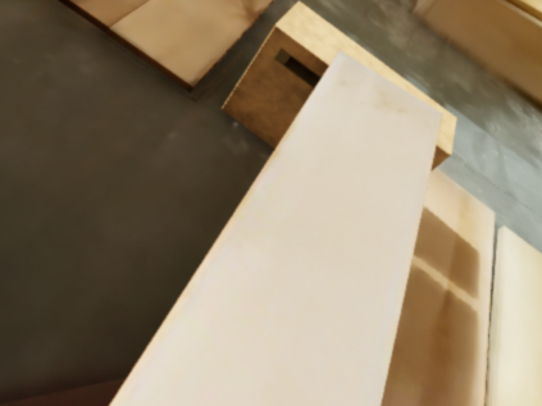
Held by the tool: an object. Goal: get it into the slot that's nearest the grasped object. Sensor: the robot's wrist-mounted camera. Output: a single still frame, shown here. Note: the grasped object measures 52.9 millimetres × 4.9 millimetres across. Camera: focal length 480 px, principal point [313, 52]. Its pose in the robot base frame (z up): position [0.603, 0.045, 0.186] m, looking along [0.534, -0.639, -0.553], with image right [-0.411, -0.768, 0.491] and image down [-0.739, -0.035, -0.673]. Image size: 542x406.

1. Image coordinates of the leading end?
[388, 84]
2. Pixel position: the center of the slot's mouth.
[333, 94]
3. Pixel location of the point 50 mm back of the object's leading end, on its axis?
[360, 153]
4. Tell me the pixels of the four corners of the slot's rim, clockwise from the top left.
[290, 55], [383, 125], [375, 132], [283, 64]
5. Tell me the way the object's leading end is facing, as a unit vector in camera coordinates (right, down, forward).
[0.33, -0.43, 0.84]
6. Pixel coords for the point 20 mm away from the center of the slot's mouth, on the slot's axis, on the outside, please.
[319, 118]
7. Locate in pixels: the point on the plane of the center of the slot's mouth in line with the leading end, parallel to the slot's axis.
[389, 82]
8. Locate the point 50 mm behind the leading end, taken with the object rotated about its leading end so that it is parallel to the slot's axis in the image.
[360, 155]
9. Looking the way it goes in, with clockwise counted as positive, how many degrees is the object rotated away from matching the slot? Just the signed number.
-7
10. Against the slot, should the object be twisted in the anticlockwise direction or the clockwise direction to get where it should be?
clockwise
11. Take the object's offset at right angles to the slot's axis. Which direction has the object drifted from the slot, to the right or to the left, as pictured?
It has drifted to the right.
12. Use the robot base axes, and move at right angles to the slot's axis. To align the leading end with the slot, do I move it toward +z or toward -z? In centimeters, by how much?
-z, 2.34 cm
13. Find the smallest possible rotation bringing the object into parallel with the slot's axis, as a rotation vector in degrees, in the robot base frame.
[-1, -1, 0]
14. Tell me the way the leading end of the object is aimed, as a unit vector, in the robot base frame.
[0.63, -0.77, -0.02]
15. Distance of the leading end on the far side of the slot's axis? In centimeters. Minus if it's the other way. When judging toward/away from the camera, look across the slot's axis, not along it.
-1.96
